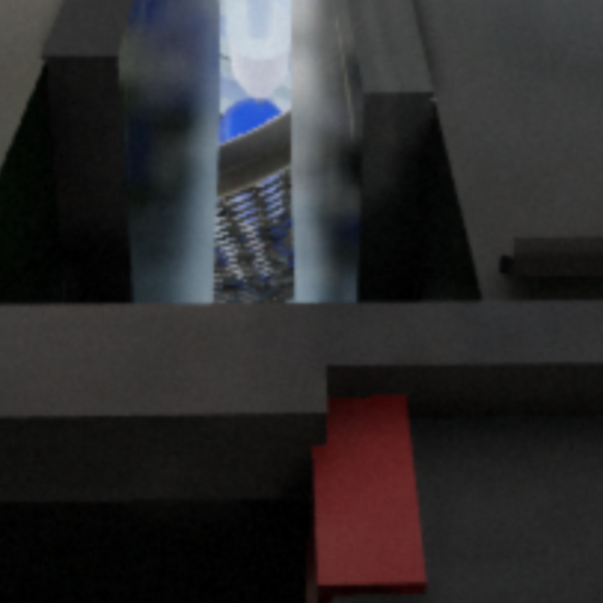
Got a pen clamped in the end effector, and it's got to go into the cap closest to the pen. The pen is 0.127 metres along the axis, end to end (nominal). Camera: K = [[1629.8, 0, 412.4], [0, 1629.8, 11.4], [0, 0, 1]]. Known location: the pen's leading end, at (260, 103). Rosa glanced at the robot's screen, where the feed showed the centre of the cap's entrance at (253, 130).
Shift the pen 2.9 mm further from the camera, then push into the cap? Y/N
Yes. It's already straight, so go ahead.
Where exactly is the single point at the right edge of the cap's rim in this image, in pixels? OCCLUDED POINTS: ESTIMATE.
(281, 129)
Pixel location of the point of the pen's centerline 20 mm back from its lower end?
(260, 44)
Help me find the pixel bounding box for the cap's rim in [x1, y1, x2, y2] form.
[225, 103, 281, 156]
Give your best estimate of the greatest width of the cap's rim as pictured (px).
56
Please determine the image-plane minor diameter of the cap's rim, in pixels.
53
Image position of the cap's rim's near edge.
(253, 157)
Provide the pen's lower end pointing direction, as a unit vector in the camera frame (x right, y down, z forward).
[-0.09, 0.38, 0.92]
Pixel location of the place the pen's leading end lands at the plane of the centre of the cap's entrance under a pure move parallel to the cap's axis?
(260, 150)
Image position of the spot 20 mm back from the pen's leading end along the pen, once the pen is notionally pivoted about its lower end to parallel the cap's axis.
(259, 43)
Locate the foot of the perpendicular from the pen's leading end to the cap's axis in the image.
(252, 81)
